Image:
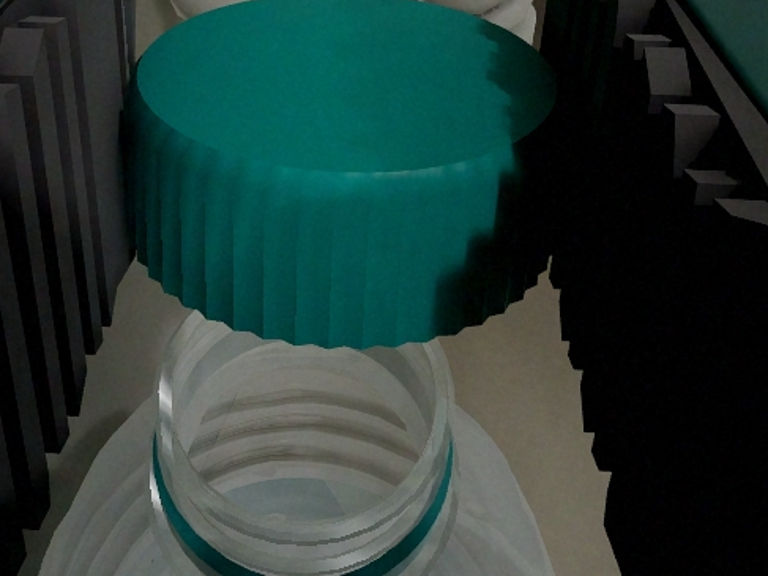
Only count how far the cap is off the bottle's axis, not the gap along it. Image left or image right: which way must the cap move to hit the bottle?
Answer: Image left
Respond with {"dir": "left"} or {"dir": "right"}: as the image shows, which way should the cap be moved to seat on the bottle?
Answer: {"dir": "left"}
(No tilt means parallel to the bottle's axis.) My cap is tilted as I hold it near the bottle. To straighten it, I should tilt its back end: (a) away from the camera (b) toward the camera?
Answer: b
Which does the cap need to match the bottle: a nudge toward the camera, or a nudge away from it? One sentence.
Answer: It needs a nudge toward the camera.
